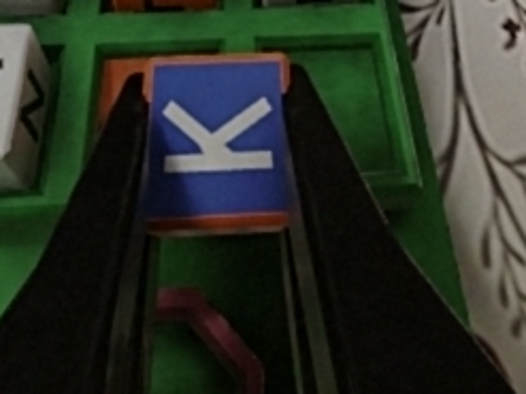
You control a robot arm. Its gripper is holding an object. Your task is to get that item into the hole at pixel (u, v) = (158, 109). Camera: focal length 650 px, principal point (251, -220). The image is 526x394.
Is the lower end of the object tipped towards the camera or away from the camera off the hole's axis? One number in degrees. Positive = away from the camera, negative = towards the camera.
7
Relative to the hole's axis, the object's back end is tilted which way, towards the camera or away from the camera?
towards
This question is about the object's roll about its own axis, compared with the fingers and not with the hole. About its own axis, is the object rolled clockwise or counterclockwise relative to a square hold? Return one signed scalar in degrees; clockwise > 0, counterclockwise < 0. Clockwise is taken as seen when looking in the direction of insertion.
0
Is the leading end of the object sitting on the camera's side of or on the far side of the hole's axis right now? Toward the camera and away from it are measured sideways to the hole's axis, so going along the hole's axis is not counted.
camera's side
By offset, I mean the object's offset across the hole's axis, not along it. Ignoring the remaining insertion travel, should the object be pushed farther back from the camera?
Yes.
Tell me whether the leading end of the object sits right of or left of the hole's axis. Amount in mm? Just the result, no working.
9 mm right
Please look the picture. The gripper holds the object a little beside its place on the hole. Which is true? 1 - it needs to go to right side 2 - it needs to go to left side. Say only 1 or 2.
2
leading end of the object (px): (217, 156)
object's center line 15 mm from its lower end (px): (217, 140)
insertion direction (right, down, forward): [-0.04, 0.70, 0.71]
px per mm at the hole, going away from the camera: 6.1
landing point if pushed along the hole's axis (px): (217, 171)
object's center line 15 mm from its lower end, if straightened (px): (218, 124)
